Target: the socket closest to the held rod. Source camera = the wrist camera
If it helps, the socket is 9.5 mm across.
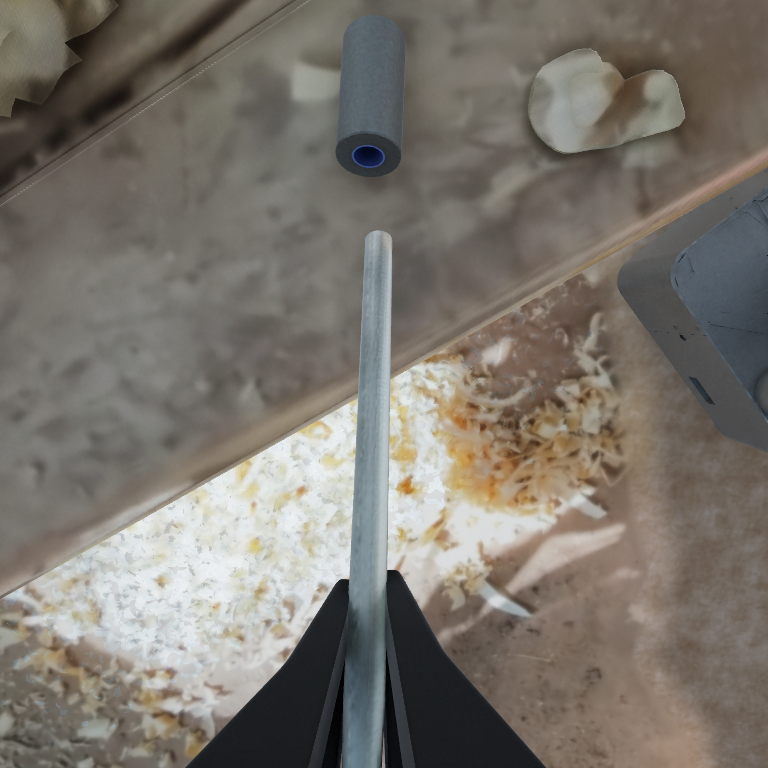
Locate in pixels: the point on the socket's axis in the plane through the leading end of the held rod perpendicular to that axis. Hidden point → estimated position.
[363, 237]
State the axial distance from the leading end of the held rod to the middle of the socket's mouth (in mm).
27.9
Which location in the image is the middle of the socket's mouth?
[368, 156]
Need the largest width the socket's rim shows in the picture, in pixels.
29
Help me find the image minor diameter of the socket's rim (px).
20
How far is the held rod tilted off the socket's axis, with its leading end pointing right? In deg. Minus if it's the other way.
0
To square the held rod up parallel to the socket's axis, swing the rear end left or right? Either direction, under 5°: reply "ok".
ok
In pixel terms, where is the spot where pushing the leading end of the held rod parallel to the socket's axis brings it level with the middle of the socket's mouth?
[382, 157]
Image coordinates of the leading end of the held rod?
[378, 238]
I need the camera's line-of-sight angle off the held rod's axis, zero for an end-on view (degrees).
46
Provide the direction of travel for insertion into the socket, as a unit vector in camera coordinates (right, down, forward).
[0.04, -0.99, 0.16]
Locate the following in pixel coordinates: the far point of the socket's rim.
[368, 166]
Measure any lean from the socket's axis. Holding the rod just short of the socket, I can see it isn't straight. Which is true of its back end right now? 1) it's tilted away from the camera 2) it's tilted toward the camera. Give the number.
2
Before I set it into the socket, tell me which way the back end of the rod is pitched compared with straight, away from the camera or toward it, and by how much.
Toward the camera by 17°
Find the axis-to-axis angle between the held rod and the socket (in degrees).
17
